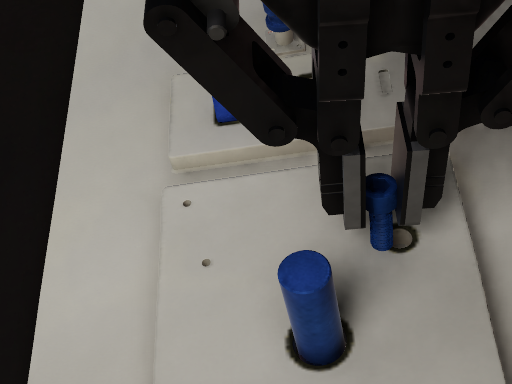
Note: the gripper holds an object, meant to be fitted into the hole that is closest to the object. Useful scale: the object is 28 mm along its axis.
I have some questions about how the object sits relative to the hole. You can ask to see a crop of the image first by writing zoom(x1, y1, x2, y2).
zoom(330, 170, 440, 280)
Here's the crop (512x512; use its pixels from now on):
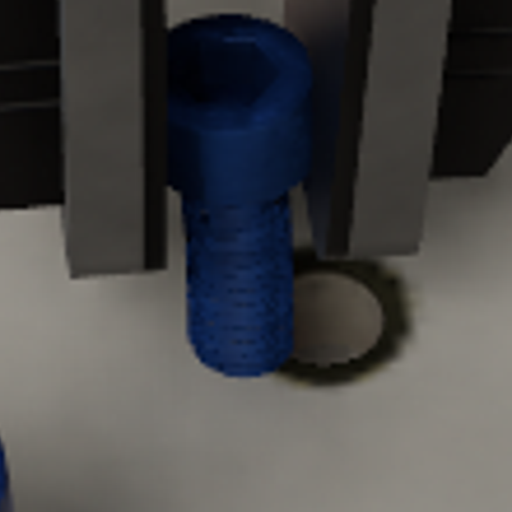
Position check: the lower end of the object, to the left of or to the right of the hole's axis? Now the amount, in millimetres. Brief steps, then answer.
Lower end at x=241, y=340, hole at x=323, y=313
Gap along the axis ≈ 0.7 mm
Pushed straight in, it lands at x=241, y=346
Its miss has a component of 84.0 px to the left
Scale that way ≈ 13.43 px/mm
Offset = 84.0 / 13.43 = 6.3 mm
=> 6.3 mm left
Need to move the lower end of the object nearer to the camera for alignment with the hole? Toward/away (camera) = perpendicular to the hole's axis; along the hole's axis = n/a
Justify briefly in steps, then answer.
Lower end at x=241, y=340, hole at x=323, y=313
Gap along the axis ≈ 0.7 mm
Pushed straight in, it lands at x=241, y=346
Its miss has a component of 26.2 px nearer to the camera
Scale that way ≈ 10.71 px/mm
Offset = 26.2 / 10.71 = 2.4 mm
=> no
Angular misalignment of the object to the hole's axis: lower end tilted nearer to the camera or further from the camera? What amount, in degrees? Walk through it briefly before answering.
If it were straight, the object would be seen about 36° from end-on
It's seen about 43° from end-on
Its upper end leans 43 - 36 = 7° further from the camera, so its lower end points nearer to the camera
=> 7 degrees nearer
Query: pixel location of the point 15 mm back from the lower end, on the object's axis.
x=232, y=199
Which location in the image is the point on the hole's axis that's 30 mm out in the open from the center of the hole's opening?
x=304, y=57
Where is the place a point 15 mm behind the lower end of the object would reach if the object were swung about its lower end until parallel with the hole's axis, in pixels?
x=229, y=218
